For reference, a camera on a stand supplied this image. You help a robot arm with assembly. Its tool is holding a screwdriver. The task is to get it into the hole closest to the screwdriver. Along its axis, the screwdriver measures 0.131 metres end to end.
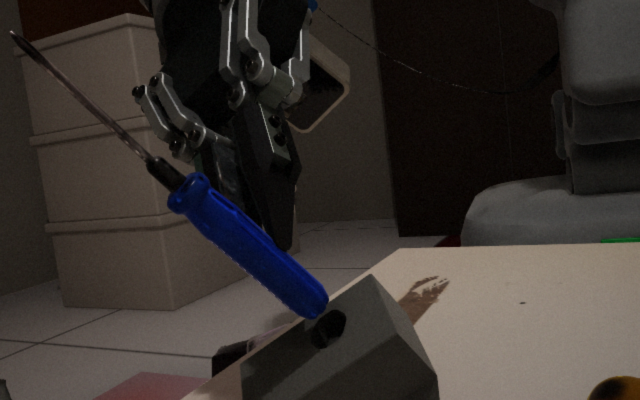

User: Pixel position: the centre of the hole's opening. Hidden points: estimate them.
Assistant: [328, 328]
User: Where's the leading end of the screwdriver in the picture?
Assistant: [319, 308]
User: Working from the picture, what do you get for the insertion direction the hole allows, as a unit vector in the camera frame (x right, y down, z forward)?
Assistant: [0.58, 0.66, 0.48]
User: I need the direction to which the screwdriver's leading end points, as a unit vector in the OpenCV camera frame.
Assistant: [0.66, 0.66, 0.35]
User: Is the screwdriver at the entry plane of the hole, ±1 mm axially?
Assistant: No
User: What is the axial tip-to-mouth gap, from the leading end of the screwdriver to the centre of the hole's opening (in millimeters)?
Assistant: 8.5
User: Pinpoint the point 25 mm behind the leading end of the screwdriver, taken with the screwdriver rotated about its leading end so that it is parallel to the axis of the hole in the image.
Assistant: [277, 267]
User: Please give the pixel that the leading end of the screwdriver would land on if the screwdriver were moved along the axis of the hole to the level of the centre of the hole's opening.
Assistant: [332, 321]
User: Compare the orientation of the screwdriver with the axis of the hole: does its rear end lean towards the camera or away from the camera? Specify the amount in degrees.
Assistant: 9° away
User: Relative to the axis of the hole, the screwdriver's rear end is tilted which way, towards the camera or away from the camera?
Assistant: Away
